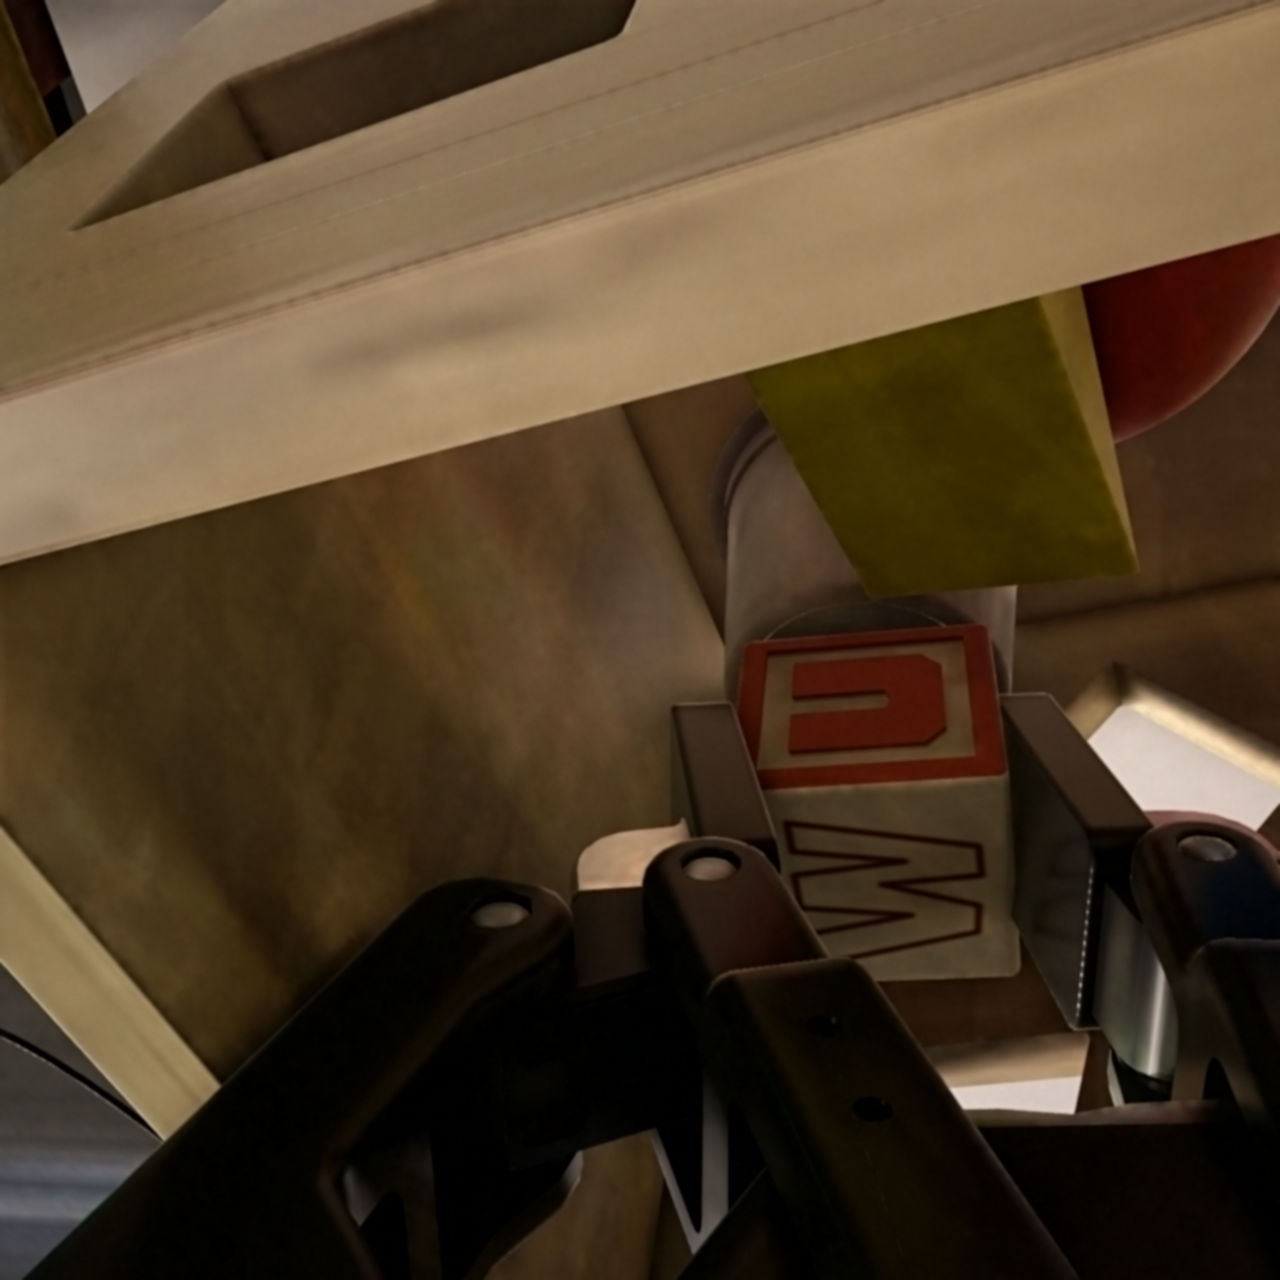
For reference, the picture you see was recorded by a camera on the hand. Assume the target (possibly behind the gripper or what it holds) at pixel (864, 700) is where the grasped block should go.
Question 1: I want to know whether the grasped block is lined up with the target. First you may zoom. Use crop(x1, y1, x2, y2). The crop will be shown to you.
crop(540, 450, 1130, 1040)
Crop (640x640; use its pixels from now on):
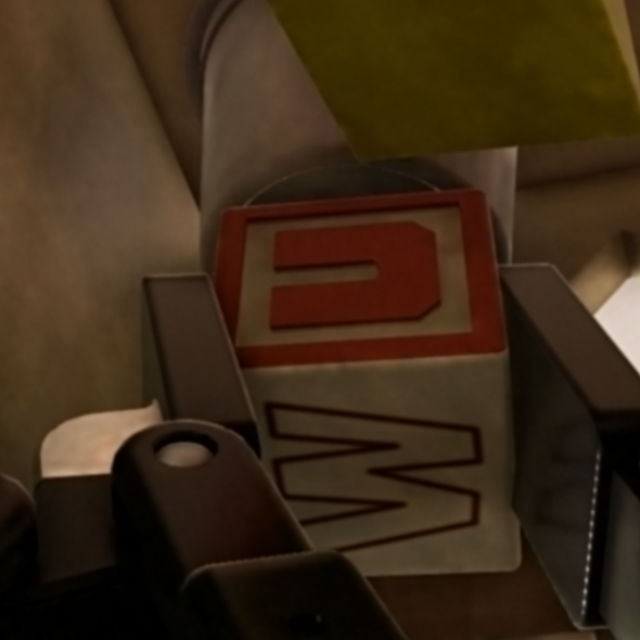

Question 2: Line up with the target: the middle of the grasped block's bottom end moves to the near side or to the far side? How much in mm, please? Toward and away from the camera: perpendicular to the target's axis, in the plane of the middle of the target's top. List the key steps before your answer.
Leading end at (363, 301), target at (351, 271)
Gap along the axis ≈ 5.7 mm
Pushed straight on, it lands at (364, 270)
Its miss has a component of 2.0 px to the near side
Scale that way ≈ 6.3 px/mm
Offset = 2.0 / 6.3 = 0.3 mm
Answer: far side, 0.3 mm

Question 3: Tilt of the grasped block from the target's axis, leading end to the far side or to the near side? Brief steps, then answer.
Leading end at (363, 301)
20 mm back along its center line: (365, 411)
If it were straight, that would be at (359, 424)
The difference has a component of 13.0 px to the near side
At about 6.53 px/mm, that's 13.0 / 6.53 = 2.0 mm
Its tail end leans asin(2.0 / 20) = 6° that way, so its leading end points to the far side
Answer: far side
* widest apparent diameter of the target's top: 313 px
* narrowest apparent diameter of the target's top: 234 px
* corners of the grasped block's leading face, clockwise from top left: (219, 204), (486, 182), (500, 393), (253, 408)
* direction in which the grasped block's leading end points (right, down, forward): [0.12, -0.54, 0.83]
